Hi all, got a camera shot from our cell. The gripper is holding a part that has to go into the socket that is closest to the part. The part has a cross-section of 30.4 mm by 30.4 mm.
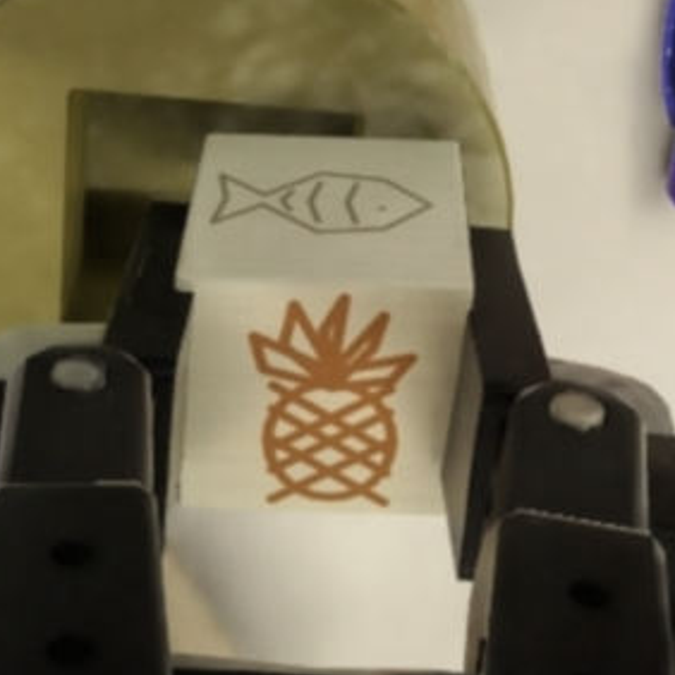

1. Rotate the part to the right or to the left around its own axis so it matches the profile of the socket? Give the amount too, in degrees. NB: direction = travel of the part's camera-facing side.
4 degrees right

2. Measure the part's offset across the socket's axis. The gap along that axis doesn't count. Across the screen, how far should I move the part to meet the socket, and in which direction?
15.0 mm to the left

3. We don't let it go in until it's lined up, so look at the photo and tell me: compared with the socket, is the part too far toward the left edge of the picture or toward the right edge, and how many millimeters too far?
Toward the right edge, 15.0 mm

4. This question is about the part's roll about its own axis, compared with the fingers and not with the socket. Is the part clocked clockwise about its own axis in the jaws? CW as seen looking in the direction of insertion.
no

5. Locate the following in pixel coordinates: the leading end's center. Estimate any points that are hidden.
(329, 243)

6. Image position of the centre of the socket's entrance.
(207, 228)

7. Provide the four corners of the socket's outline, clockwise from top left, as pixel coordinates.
(66, 87), (365, 114), (335, 355), (59, 334)

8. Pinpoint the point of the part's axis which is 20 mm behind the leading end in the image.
(324, 340)

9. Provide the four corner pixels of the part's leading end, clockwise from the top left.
(203, 130), (460, 138), (446, 348), (206, 342)

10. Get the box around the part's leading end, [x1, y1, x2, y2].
[203, 130, 460, 348]

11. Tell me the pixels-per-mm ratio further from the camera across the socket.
6.9

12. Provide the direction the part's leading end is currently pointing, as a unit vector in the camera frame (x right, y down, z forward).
[-0.02, -0.43, 0.90]

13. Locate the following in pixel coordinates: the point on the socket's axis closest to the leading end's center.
(205, 241)

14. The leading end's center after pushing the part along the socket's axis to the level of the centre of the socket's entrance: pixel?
(329, 230)

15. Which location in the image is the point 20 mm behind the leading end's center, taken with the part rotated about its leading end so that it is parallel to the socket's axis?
(328, 341)
